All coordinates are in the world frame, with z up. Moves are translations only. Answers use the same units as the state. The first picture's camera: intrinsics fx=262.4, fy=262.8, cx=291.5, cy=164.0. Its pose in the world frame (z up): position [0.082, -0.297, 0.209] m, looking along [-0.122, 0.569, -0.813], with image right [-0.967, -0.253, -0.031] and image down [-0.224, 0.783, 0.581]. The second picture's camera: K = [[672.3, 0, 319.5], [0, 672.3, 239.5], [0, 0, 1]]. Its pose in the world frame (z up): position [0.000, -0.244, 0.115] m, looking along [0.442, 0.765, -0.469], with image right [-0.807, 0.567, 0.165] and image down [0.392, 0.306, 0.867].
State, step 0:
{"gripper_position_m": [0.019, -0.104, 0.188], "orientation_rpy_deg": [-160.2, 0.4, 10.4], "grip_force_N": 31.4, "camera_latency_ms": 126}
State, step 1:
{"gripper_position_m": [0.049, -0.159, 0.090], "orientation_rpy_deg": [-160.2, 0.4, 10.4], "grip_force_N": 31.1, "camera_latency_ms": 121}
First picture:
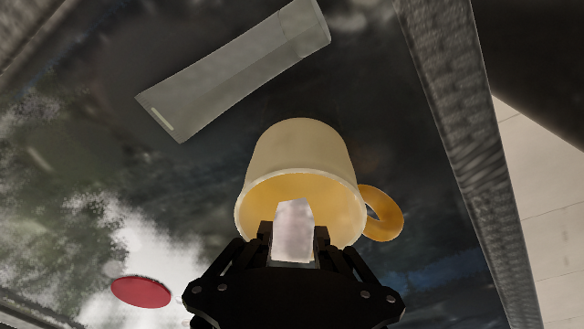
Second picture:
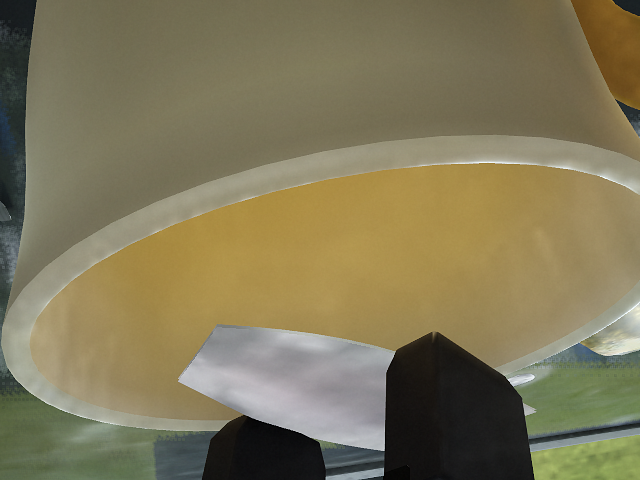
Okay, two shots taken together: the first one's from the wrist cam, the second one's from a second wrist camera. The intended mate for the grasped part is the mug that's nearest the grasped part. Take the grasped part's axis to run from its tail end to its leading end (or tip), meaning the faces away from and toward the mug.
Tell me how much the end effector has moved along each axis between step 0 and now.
[0.030, -0.055, -0.098]
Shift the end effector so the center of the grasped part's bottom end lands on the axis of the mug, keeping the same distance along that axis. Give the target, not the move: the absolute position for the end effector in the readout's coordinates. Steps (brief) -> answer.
Now at [0.049, -0.159, 0.090]
Move by [-0.004, 0.000, 0.000]
x: 0.049 - 0.004 = 0.045
y: -0.159 + 0.000 = -0.159
z: 0.090 + 0.000 = 0.090
Answer: [0.045, -0.159, 0.090]
